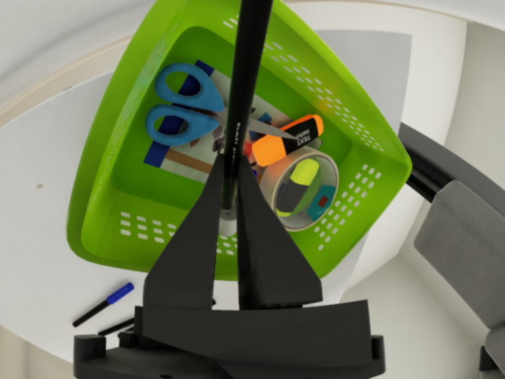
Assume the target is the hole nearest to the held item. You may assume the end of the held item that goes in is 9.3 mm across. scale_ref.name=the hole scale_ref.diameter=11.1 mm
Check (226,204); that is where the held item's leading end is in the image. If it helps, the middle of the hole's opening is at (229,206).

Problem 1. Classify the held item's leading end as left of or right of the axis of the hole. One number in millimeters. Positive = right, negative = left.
-2.0

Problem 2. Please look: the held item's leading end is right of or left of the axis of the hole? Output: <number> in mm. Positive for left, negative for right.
2.0

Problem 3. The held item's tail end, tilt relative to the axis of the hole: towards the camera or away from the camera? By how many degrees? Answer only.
Away, 5°

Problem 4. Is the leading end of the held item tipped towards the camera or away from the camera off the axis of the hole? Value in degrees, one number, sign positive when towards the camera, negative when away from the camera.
5
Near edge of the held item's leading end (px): (225,210)
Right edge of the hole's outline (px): (237,207)
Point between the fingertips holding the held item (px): (231,160)
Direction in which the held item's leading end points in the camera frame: [-0.15, 0.51, 0.85]
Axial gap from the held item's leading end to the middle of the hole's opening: 1.3 mm
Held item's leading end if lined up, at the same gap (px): (229,205)
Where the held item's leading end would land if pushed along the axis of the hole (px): (226,204)
